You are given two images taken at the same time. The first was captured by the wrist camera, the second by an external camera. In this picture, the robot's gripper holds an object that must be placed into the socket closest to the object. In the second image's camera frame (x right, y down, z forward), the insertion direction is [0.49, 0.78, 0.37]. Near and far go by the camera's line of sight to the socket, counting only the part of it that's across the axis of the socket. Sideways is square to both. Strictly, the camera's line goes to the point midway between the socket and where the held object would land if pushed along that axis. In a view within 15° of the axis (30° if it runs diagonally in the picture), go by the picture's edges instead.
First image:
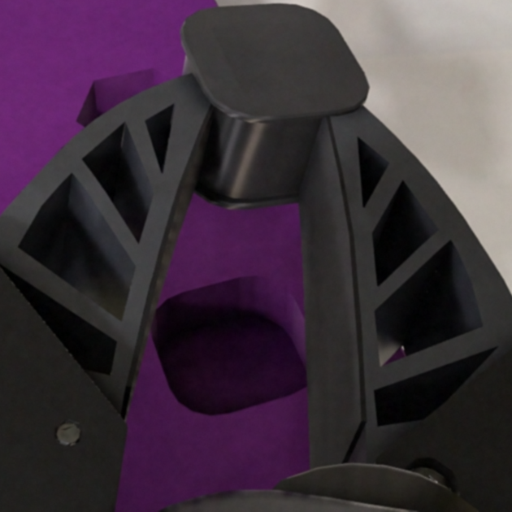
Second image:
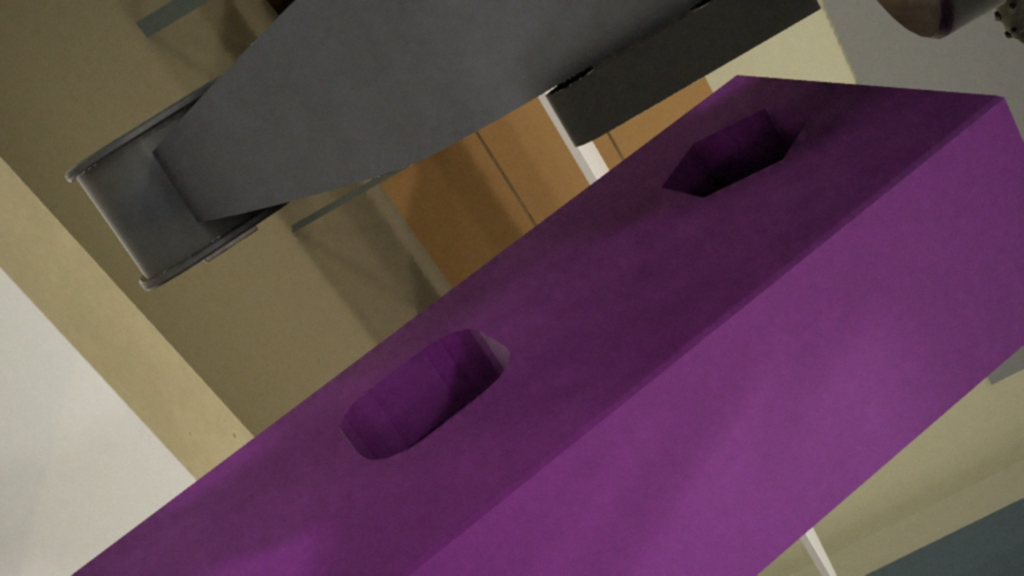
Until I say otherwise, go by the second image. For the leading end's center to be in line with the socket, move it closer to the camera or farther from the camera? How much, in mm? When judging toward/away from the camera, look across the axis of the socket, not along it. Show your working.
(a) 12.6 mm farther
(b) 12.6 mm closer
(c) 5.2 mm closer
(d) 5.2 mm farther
The second image: leading end at [226, 244], socket at [422, 391]
The first image: leading end at [250, 152], socket at [234, 341]
Let g be the gap along the axis, d the offset away from the second image's camera, and s the offset to the right in the second image
s ≈ -11.6 mm
In the second image it looks 34.6 mm out along the axis: 0.92 g + 0.4 d + 0.01 s = 34.6
In the first image it looks 2.3 mm across the axis (right is positive): 0.97 d + 0.24 s = 2.3
Solving: g = 35.5 mm, d = 5.2 mm
Answer: c

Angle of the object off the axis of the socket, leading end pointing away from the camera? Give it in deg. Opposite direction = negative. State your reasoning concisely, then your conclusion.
Leading end at [226, 244]
20 mm back along its center line: [148, 130]
If it were straight, that would be at [146, 133]
The difference has a component of 3.4 px farther from the camera
At about 1.04 px/mm, that's 3.4 / 1.04 = 3.3 mm
Its rear end leans asin(3.3 / 20) = 9° that way, so its leading end points closer to the camera
Answer: -9

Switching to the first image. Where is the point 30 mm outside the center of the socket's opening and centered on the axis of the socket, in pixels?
[235, 231]

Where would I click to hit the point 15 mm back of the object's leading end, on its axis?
[267, 85]

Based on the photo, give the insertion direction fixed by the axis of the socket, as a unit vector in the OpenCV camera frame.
[-0.03, 0.73, 0.68]

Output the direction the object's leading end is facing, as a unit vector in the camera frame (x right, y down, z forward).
[-0.20, 0.73, 0.65]

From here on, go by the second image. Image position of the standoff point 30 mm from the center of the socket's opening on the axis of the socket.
[317, 238]

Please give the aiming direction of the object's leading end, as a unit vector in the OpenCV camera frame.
[0.52, 0.83, 0.21]

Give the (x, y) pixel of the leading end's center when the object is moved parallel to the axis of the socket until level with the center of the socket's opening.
[354, 423]

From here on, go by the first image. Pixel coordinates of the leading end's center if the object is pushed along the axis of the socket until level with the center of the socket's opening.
[247, 287]

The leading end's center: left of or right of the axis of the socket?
Right
